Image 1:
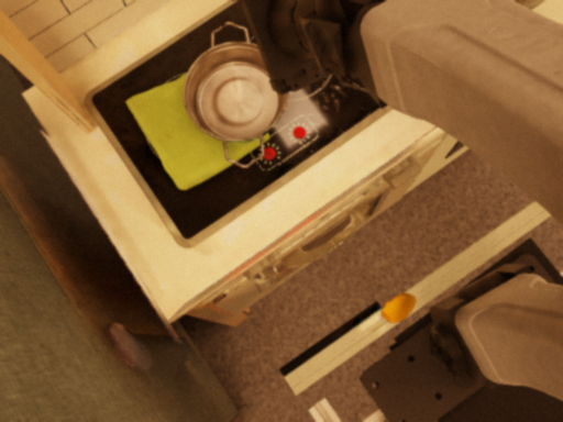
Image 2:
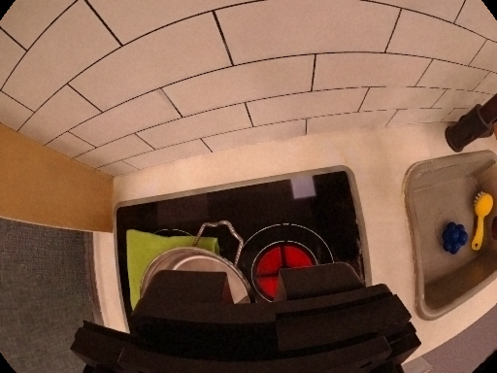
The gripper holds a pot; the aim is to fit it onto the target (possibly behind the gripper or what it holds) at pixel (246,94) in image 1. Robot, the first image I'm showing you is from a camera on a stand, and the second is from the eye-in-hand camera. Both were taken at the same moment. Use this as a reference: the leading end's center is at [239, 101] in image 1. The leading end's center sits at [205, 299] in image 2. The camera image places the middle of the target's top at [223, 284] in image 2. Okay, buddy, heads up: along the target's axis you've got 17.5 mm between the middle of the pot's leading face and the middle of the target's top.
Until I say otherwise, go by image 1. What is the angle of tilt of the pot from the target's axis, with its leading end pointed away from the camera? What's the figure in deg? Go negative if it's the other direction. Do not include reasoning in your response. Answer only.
1
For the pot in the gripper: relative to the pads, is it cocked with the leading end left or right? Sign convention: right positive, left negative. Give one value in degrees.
10
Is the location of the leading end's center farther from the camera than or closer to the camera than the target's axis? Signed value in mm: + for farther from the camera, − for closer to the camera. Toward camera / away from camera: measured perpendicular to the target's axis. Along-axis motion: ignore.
-13.4
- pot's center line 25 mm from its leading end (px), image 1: [236, 92]
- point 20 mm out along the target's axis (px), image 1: [244, 86]
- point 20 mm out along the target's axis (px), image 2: [216, 289]
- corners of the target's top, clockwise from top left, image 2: [115, 207], [346, 168], [367, 346], [133, 348]
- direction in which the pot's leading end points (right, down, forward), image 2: [0.17, 0.23, 0.96]
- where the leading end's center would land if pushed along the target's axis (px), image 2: [211, 294]
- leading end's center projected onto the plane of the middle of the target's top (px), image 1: [240, 108]
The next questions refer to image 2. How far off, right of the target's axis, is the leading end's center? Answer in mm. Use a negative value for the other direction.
-11.9
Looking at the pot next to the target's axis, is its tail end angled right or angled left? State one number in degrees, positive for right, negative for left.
0
